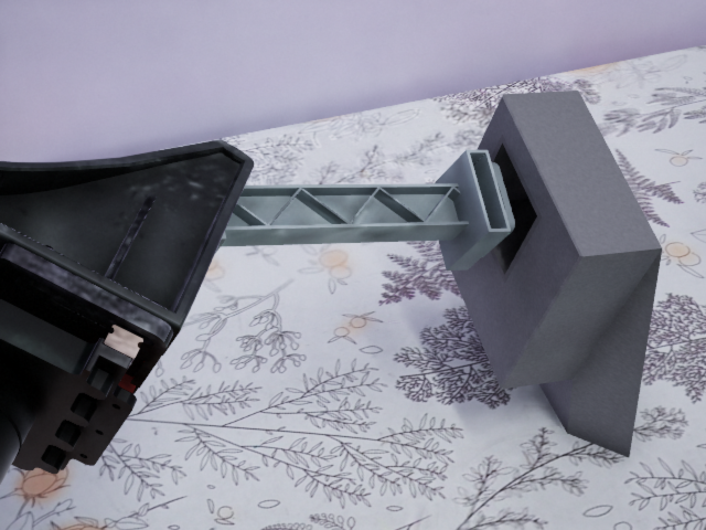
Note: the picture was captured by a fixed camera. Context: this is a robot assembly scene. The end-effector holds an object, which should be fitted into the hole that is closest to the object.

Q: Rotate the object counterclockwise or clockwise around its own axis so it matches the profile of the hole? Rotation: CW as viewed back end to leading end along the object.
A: counterclockwise
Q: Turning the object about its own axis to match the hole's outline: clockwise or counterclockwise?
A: counterclockwise
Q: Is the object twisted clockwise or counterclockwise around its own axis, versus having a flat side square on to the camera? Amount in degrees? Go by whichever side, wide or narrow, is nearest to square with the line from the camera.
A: counterclockwise, 26°
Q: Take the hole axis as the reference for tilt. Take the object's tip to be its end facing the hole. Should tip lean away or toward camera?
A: toward
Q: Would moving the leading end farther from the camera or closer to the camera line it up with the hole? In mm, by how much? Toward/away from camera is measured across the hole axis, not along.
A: farther, 0.1 mm
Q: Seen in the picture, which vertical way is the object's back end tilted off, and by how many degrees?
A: Up, 3°
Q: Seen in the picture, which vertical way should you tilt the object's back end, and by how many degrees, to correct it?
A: Down, 3°
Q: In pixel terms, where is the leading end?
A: [489, 210]
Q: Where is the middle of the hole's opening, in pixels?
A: [503, 209]
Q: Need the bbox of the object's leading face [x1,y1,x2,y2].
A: [462, 159, 517, 260]
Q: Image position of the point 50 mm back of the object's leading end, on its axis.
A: [365, 212]
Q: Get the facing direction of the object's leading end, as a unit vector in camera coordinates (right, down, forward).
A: [0.89, -0.03, 0.45]
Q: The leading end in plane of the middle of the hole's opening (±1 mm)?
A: no
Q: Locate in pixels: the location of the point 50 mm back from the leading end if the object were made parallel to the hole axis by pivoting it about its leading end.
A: [360, 221]
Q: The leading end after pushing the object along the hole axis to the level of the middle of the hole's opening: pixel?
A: [503, 209]
